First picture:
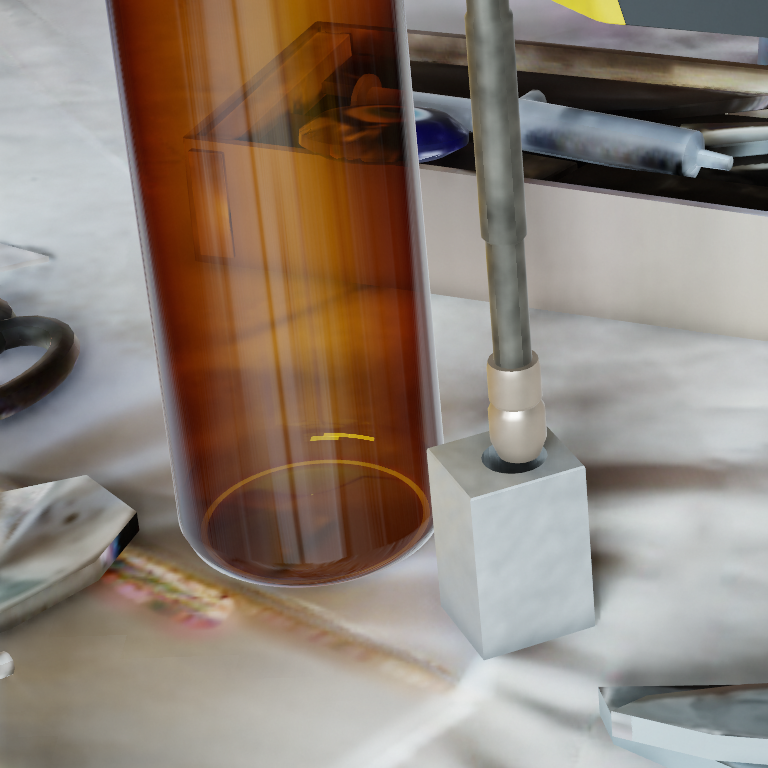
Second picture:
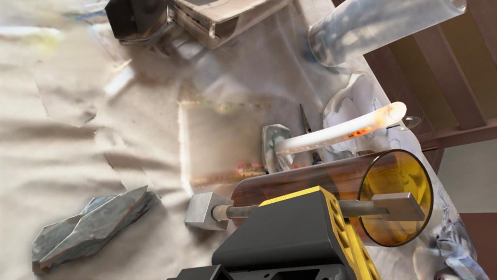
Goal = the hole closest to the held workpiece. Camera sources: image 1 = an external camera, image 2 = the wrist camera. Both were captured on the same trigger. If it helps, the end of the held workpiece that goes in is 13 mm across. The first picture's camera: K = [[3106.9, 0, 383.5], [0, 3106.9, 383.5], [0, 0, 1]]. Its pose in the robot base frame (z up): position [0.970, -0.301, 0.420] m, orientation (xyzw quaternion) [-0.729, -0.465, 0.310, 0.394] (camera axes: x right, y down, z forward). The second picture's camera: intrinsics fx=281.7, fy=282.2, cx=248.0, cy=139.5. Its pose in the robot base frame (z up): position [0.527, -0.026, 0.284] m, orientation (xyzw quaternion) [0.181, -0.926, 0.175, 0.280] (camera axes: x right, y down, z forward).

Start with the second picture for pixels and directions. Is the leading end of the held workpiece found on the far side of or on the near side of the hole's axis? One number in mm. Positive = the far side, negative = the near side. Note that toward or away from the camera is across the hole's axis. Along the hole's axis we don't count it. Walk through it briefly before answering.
The second picture: leading end at (216, 212), hole at (218, 212)
The first picture: leading end at (519, 455), hole at (514, 456)
Let g be the gap along the axis, d the offset away from the second picture's camera, and s the offset downward in the second picture
s ≈ 0.0 mm
In the second picture it looks -1.2 mm out along the axis: 0.49 g + 0.87 d = -1.2
In the first picture it looks 0.0 mm out along the axis: 0.85 g + 0.39 d + 0.35 s = 0.0
Solving: g = 0.9 mm, d = -1.9 mm
Final answer: -1.9

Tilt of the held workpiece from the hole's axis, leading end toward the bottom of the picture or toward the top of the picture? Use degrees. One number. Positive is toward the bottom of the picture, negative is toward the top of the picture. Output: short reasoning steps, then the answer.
Leading end at (216, 212)
50 mm back along its center line: (247, 211)
If it were straight, that would be at (247, 211)
The difference has a component of 0.3 px toward the bottom of the picture
At about 1.31 px/mm, that's 0.3 / 1.31 = 0.2 mm
Its back end leans asin(0.2 / 50) = 0° that way
Final answer: 0

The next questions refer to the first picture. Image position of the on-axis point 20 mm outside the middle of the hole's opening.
(508, 381)

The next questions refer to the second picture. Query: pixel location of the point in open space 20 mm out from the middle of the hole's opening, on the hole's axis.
(229, 212)

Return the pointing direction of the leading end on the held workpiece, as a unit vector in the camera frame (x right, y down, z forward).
[-0.58, 0.22, 0.78]

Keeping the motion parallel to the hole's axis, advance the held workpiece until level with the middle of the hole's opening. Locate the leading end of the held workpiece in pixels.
(216, 213)

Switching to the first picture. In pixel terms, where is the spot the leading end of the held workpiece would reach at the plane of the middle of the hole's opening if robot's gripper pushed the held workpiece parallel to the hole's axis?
(520, 459)

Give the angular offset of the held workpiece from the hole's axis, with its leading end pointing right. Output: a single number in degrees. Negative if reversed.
0
